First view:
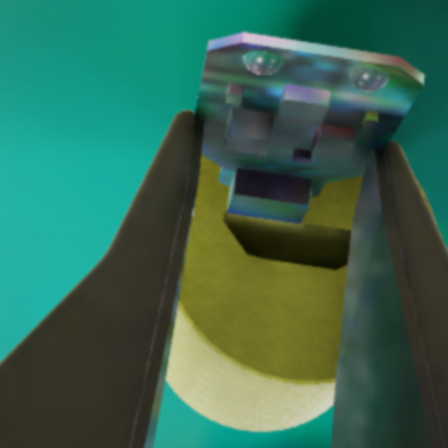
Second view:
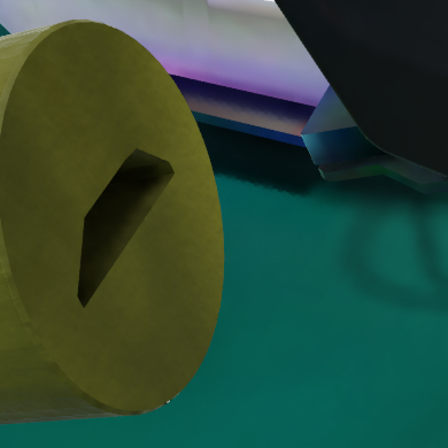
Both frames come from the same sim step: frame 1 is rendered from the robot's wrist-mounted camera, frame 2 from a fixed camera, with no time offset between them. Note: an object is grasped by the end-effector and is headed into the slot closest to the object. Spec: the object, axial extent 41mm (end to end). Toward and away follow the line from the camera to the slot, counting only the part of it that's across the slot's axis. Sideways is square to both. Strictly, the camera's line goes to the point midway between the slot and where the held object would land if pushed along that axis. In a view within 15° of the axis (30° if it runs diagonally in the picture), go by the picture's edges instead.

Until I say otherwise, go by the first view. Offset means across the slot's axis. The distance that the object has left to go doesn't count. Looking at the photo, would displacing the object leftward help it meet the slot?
No
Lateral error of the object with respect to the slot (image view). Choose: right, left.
Left
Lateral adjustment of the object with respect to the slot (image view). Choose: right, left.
Right
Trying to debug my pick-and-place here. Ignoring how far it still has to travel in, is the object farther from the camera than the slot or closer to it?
Closer
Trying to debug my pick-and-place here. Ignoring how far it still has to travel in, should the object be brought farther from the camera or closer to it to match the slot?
Farther
